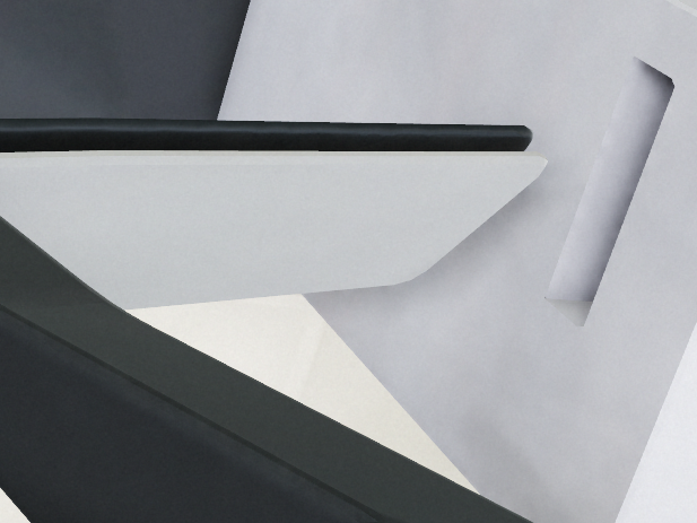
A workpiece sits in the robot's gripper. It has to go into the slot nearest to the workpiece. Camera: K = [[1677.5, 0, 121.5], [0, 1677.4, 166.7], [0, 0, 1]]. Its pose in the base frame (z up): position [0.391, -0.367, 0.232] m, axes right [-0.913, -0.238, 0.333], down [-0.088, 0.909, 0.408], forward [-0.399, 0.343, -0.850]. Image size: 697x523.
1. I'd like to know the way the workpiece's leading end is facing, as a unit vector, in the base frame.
[-0.97, 0.00, -0.24]
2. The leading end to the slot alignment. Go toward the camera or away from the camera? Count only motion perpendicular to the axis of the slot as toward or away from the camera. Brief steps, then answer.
Leading end at (474, 211), slot at (607, 194)
Gap along the axis ≈ 15.1 mm
Pushed straight in, it lands at (593, 222)
Its miss has a component of 11.1 px away from the camera
Scale that way ≈ 6.32 px/mm
Offset = 11.1 / 6.32 = 1.8 mm
Answer: Toward
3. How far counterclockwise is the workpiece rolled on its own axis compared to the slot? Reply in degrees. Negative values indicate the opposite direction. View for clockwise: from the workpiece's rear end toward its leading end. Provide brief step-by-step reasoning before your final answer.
Across its leading end, its midline runs from (466, 194) to (482, 228)
Matched to the slot, that would run from (461, 203) to (488, 220)
So it's rolled about 33° clockwise
Answer: -33
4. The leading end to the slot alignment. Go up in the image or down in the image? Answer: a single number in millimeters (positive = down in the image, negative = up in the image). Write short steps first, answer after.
Leading end at (474, 211), slot at (607, 194)
Gap along the axis ≈ 15.1 mm
Pushed straight in, it lands at (593, 222)
Its miss has a component of 29.3 px down in the image
Scale that way ≈ 9.55 px/mm
Offset = 29.3 / 9.55 = 3.1 mm
Answer: -3.1
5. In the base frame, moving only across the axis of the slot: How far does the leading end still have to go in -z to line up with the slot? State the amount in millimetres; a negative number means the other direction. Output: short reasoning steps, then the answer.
Move down in the image ≈ -3.1 mm, along [0.00, 0.93, 0.37]
Move away from the camera ≈ -1.8 mm, along [0.00, 0.37, -0.93]
z: -3.1 × 0.37 + -1.8 × -0.93 = 0.5 mm
Answer: -0.5
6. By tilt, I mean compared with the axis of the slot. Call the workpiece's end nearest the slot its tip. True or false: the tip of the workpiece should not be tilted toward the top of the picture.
True
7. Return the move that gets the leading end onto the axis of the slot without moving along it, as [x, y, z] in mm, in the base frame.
[0.0, -3.5, 0.5]
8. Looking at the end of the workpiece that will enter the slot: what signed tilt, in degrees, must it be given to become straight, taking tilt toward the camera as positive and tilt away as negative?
13°
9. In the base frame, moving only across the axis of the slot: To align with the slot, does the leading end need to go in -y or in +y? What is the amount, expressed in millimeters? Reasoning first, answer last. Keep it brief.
Move down in the image ≈ -3.1 mm, along [0.00, 0.93, 0.37]
Move away from the camera ≈ -1.8 mm, along [0.00, 0.37, -0.93]
y: -3.1 × 0.93 + -1.8 × 0.37 = -3.5 mm
Answer: -y, 3.5 mm
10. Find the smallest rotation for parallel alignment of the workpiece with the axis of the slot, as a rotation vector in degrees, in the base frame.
[0, 14, 0]
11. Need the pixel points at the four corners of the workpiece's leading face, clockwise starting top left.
(399, 249), (539, 134), (557, 169), (414, 282)
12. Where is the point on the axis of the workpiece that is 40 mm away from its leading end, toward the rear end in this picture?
(163, 222)
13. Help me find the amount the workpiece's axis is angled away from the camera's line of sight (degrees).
42 degrees
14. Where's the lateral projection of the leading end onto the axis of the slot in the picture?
(487, 182)
